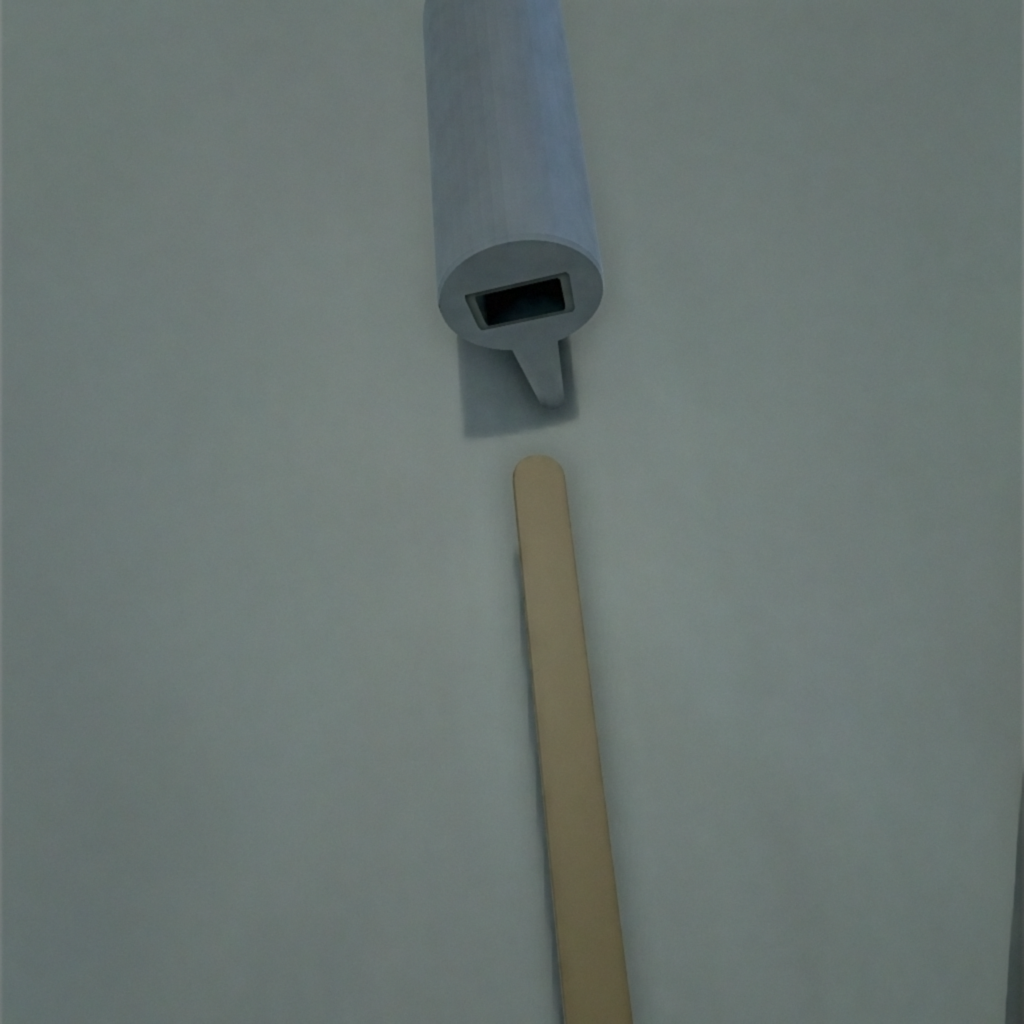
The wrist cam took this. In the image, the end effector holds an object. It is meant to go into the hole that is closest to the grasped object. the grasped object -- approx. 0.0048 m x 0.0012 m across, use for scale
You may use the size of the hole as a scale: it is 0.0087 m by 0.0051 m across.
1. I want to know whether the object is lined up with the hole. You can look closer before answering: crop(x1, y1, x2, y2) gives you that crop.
crop(200, 180, 830, 810)
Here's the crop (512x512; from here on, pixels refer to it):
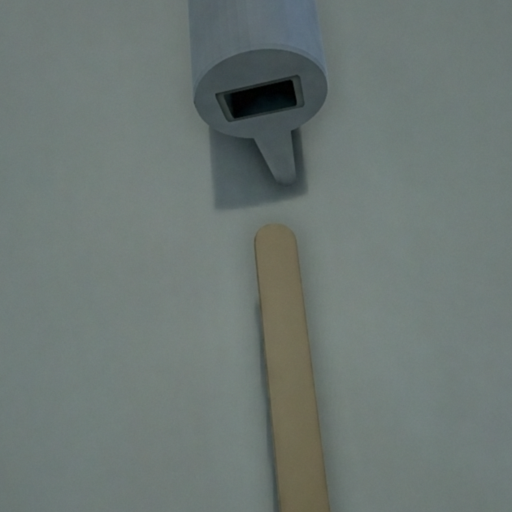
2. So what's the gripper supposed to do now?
Turn the object 16° counterclockwise, as seen from its tail end. Then slide it straight in.
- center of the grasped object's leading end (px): [273, 224]
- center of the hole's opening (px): [261, 100]
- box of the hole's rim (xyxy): [222, 79, 297, 118]
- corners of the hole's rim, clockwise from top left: [222, 94], [292, 79], [297, 105], [233, 118]
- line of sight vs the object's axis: 69°
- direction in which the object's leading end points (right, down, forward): [-0.09, -0.96, 0.27]
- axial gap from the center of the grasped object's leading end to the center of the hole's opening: 17.0 mm
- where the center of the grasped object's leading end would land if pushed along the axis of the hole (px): [260, 99]
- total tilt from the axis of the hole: 0°
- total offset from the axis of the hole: 0.1 mm
